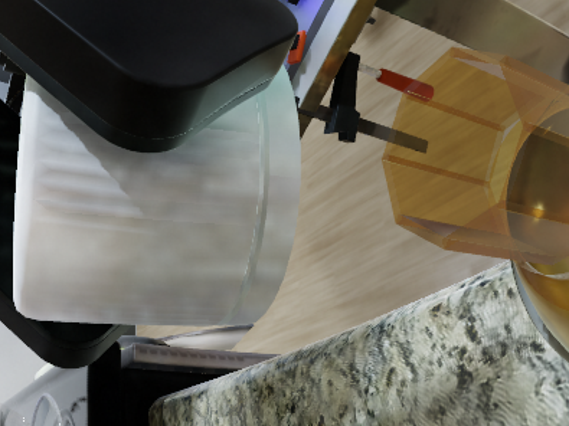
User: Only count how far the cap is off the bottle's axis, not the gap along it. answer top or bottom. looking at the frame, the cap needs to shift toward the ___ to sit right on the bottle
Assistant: top
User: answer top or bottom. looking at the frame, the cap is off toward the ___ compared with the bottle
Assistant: bottom
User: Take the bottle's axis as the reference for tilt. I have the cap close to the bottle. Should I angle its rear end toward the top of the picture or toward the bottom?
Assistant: Top
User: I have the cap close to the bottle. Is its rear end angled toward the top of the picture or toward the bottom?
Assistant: Bottom
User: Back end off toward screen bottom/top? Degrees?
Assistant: Toward screen bottom, 9°
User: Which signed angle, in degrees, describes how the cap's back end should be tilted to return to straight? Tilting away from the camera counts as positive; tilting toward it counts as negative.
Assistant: -5°
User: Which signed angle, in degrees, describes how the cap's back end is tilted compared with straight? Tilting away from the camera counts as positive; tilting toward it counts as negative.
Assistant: +5°
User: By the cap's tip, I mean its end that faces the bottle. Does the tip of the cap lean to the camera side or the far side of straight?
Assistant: It leans to the camera side, by 5°.
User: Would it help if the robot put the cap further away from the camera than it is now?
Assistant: No
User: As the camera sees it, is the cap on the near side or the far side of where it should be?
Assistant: the far side
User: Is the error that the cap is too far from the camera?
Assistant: Yes
